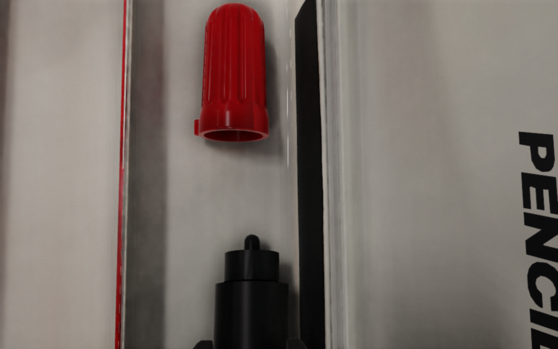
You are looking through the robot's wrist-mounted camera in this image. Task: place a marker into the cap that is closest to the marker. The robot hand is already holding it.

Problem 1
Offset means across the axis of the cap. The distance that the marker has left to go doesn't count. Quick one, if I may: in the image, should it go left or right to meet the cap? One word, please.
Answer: left
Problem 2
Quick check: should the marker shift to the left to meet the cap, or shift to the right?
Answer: It should shift to the left.
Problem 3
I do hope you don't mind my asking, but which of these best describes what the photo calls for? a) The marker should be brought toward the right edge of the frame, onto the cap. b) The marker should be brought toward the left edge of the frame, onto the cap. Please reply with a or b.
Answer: b
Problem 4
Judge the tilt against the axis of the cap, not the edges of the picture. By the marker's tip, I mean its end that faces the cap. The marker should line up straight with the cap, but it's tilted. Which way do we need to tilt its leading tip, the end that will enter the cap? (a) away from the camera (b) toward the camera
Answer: b
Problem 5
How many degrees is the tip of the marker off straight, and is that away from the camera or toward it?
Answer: 12°, away from the camera
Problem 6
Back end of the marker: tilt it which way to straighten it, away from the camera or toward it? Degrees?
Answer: Away from the camera, 12°
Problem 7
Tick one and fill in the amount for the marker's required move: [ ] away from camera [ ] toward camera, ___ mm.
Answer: Toward camera, 2 mm
